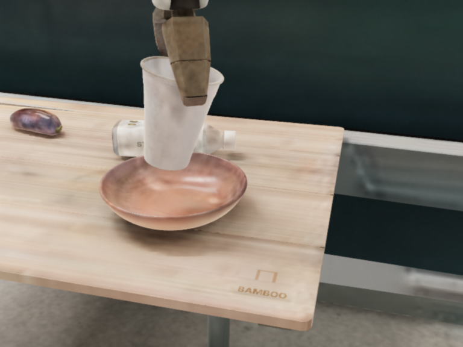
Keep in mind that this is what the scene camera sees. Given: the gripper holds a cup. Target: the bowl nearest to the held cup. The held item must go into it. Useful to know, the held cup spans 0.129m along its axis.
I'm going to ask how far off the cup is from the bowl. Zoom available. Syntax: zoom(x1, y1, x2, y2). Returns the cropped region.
zoom(0, 60, 280, 340)
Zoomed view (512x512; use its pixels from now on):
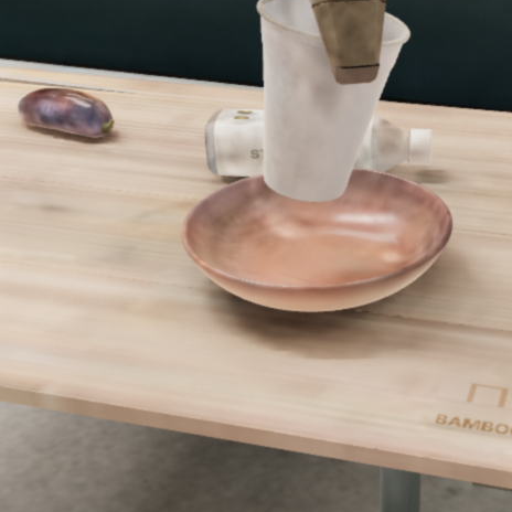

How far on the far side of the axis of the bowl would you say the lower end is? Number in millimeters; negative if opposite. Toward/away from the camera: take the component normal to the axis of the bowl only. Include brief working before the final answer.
Lower end at [304, 182], bowl at [318, 219]
Gap along the axis ≈ 38.8 mm
Pushed straight in, it lands at [306, 229]
Its miss has a component of 9.5 px closer to the camera
Scale that way ≈ 0.59 px/mm
Offset = 9.5 / 0.59 = 16.1 mm
Final answer: -16.1

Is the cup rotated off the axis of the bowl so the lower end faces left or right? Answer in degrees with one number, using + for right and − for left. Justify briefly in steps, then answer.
Lower end at [304, 182]
50 mm back along its center line: [315, 121]
If it were straight, that would be at [301, 119]
The difference has a component of 14.0 px right
At about 1.39 px/mm, that's 14.0 / 1.39 = 10.1 mm
Its top leans asin(10.1 / 50) = 12° that way, so its lower end points left
Final answer: -12

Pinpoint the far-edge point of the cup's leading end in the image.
[304, 165]

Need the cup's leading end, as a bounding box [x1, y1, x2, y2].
[263, 164, 344, 202]

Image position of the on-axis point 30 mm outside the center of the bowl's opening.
[316, 184]

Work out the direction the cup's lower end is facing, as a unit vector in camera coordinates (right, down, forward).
[-0.21, 0.88, 0.43]

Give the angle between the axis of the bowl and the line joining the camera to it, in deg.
63

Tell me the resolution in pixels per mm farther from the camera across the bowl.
0.6
